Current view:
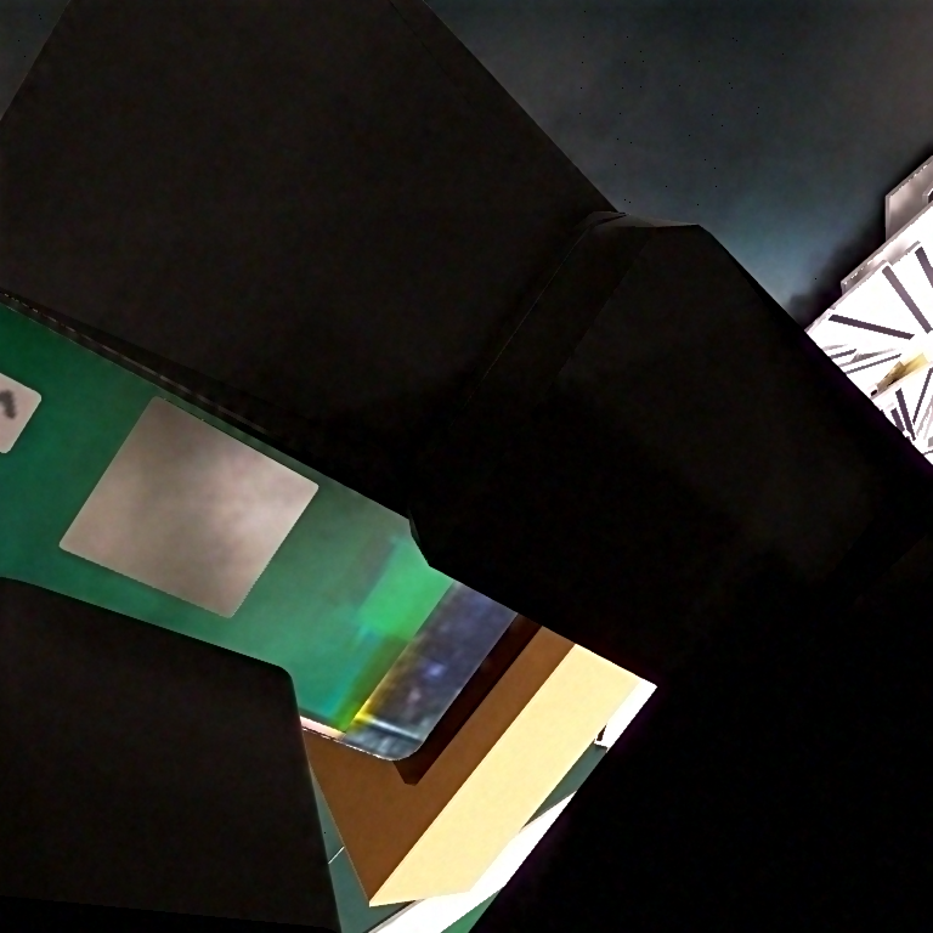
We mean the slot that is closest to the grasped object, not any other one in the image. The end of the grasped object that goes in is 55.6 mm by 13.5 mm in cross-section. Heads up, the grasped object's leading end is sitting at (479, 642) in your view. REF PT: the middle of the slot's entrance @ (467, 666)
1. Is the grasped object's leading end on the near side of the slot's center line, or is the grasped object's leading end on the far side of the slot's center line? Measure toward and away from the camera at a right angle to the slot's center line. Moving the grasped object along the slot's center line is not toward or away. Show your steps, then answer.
Leading end at (479, 642), slot at (467, 666)
Gap along the axis ≈ 20.7 mm
Pushed straight in, it lands at (533, 660)
Its miss has a component of 62.0 px to the near side
Scale that way ≈ 3.53 px/mm
Offset = 62.0 / 3.53 = 17.6 mm
Final answer: near side

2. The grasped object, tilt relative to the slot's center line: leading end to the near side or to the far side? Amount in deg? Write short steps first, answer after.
If it were straight, the grasped object would be seen about 38° from end-on
It's seen about 56° from end-on
Its back end leans 56 - 38 = 18° to the far side, so its leading end points to the near side
Final answer: 18° to the near side

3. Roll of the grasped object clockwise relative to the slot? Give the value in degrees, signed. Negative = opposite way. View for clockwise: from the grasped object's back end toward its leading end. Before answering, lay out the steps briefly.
Across its leading end, its midline runs from (405, 742) to (555, 539)
Matched to the slot, that would run from (405, 741) to (556, 539)
So it's rolled about 1° counterclockwise
Final answer: -1

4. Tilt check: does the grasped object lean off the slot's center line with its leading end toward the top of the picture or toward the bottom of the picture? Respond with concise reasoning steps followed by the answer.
Leading end at (479, 642)
50 mm back along its center line: (255, 529)
If it were straight, that would be at (277, 575)
The difference has a component of 42.7 px toward the top of the picture
At about 6.56 px/mm, that's 42.7 / 6.56 = 6.5 mm
Its back end leans asin(6.5 / 50) = 7° that way, so its leading end points toward the bottom of the picture
Final answer: down

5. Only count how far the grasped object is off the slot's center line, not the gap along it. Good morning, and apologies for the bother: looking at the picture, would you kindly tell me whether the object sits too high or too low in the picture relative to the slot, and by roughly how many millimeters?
Too high, by 5.6 mm

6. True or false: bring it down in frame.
True
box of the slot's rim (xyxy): [376, 547, 569, 793]
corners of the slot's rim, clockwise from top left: (521, 547), (569, 592), (409, 793), (376, 732)
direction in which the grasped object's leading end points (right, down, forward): [0.76, 0.50, 0.42]
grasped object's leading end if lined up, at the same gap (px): (410, 650)
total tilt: 19°
